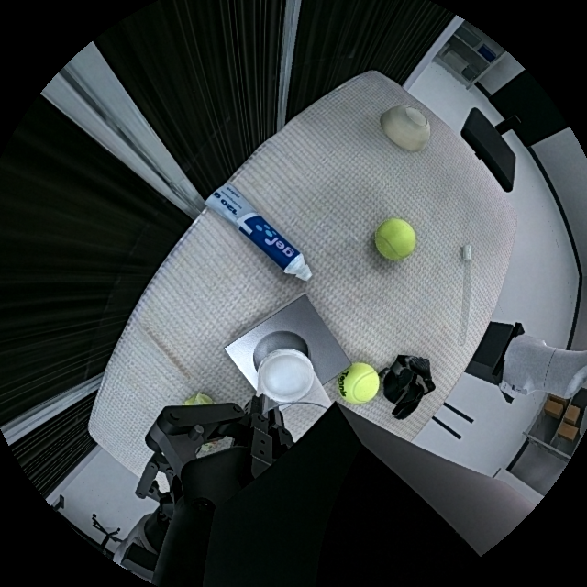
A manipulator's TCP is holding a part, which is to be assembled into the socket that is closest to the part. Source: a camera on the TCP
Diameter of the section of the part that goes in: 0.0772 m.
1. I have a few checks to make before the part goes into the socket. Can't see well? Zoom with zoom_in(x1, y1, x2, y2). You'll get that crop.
zoom_in(170, 310, 360, 500)
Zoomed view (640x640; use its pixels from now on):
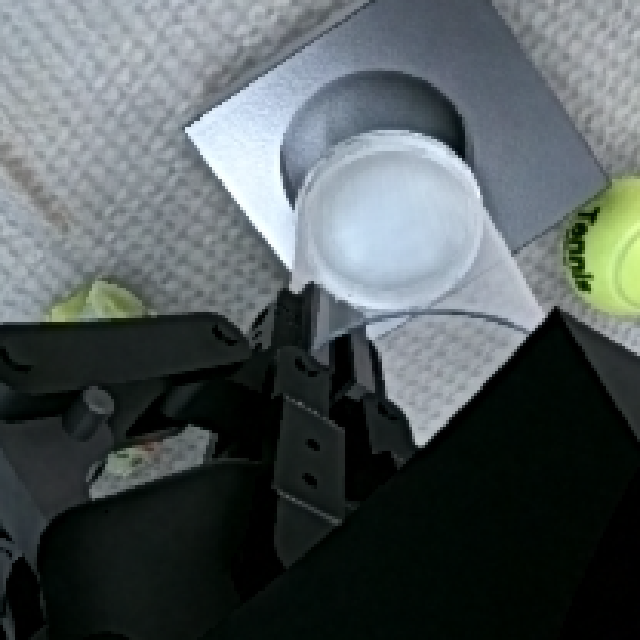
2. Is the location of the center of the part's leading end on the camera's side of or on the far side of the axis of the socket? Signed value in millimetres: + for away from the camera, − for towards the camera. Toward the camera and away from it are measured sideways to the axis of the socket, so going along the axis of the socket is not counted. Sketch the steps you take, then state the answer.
Leading end at (389, 218), socket at (378, 165)
Gap along the axis ≈ 1.0 mm
Pushed straight in, it lands at (389, 217)
Its miss has a component of 52.7 px away from the camera
Scale that way ≈ 2.28 px/mm
Offset = 52.7 / 2.28 = 23.1 mm
Answer: 23.1
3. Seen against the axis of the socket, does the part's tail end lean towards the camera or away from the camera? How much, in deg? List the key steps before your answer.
If it were straight, the part would be seen about 22° from end-on
It's seen about 23° from end-on
Its tail end leans 23 - 22 = 1° away from the camera, so its leading end points towards the camera
Answer: 1° away
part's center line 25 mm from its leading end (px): (393, 243)
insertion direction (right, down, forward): [-0.10, -0.02, 0.99]
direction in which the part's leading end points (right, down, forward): [-0.10, -0.04, 0.99]
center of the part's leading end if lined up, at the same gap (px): (378, 166)
